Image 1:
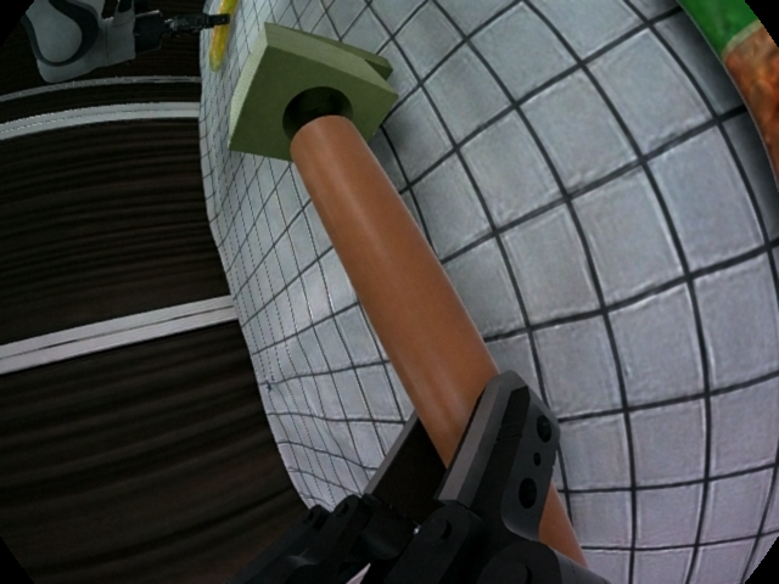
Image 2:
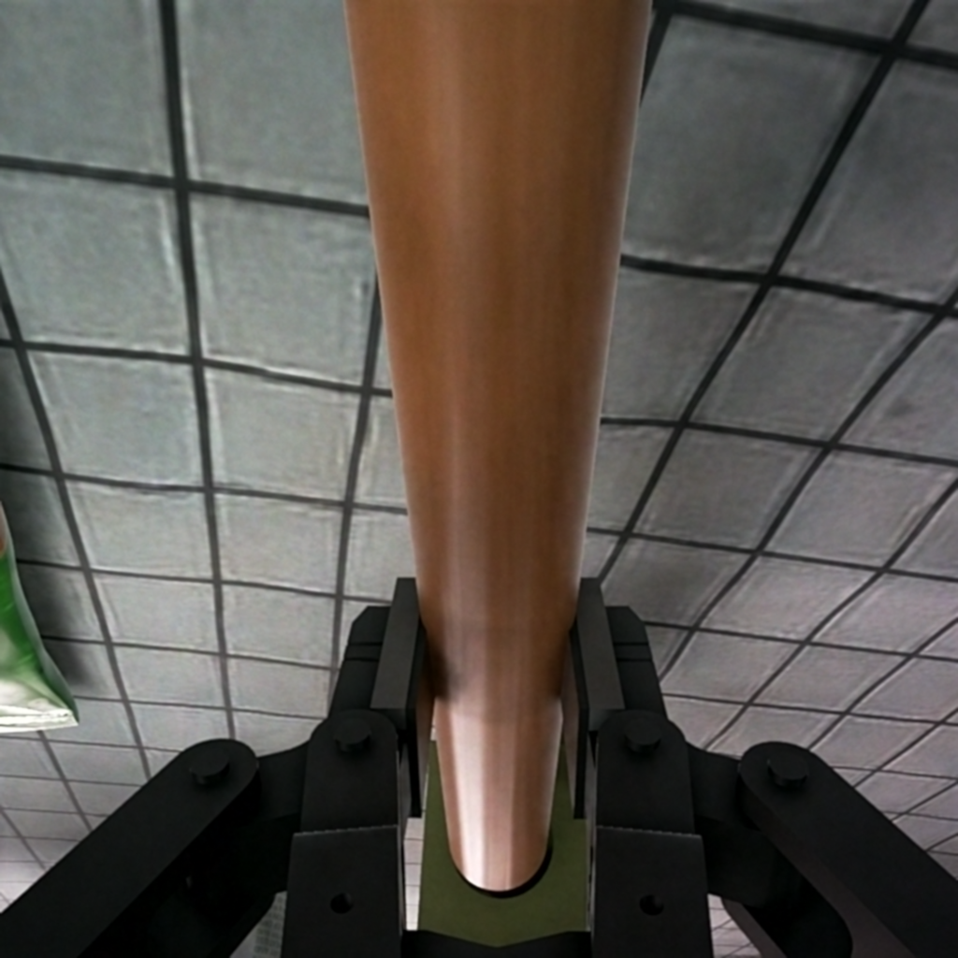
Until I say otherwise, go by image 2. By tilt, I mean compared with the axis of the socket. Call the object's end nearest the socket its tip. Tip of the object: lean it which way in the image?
Right
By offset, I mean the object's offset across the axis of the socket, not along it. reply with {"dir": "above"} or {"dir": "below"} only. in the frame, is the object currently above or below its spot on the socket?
{"dir": "below"}
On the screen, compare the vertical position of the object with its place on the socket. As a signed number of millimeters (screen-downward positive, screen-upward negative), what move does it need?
-1.0 mm
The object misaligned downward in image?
Yes
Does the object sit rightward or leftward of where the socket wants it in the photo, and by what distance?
Rightward, 1.2 mm
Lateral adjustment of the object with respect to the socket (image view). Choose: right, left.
Left
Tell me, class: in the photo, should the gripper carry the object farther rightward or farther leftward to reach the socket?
It should carry it farther leftward.
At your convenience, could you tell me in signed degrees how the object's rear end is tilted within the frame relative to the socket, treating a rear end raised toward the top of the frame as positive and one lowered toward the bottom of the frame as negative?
+13°
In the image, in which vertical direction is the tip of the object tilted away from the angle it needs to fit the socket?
Down
